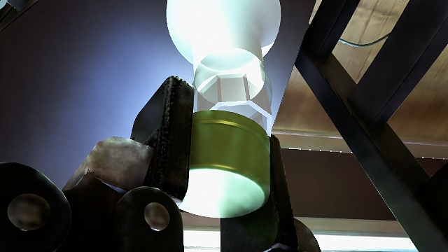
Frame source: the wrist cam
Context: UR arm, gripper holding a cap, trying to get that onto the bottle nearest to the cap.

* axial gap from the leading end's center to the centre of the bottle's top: 6 mm
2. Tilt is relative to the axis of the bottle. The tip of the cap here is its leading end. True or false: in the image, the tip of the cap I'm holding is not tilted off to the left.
True
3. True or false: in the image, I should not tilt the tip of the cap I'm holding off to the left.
False
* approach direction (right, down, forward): [-0.05, -0.69, 0.72]
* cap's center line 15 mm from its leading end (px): (213, 192)
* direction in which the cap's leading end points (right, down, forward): [0.08, -0.78, 0.62]
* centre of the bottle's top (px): (234, 129)
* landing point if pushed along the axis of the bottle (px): (218, 128)
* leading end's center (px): (219, 142)
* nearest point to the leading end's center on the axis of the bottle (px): (236, 143)
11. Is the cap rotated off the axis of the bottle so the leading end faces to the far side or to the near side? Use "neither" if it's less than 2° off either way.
near side
